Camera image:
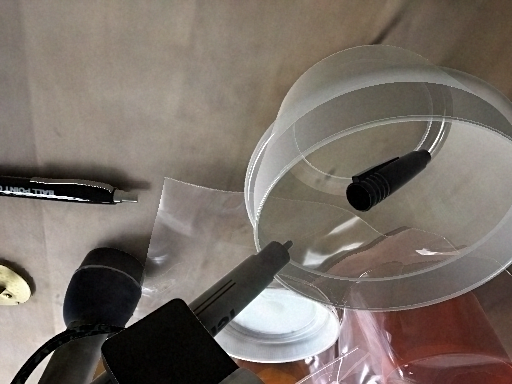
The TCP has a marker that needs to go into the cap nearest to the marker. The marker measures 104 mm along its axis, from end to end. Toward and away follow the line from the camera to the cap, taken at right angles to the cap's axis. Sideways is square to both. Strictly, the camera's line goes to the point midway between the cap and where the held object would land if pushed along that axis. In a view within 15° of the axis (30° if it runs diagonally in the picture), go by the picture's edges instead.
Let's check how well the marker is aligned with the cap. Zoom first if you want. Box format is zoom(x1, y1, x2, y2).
zoom(180, 140, 390, 350)
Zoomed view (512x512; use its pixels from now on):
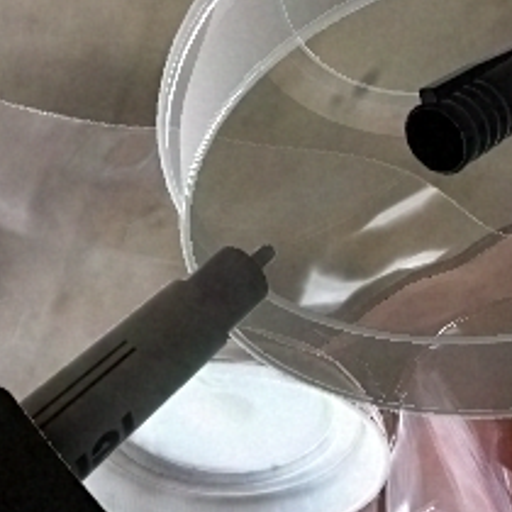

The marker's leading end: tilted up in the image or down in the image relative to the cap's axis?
up

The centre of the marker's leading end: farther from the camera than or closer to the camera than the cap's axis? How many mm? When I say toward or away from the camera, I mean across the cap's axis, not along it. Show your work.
Leading end at (272, 248), cap at (434, 140)
Gap along the axis ≈ 35.7 mm
Pushed straight in, it lands at (425, 151)
Its miss has a component of 14.7 px farther from the camera
Scale that way ≈ 4.55 px/mm
Offset = 14.7 / 4.55 = 3.2 mm
=> farther, 3.2 mm

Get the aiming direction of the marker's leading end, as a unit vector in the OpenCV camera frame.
[0.65, -0.43, 0.62]

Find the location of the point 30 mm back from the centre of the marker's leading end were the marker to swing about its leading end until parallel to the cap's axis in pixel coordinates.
(102, 355)

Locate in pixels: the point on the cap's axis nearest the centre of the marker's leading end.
(280, 236)
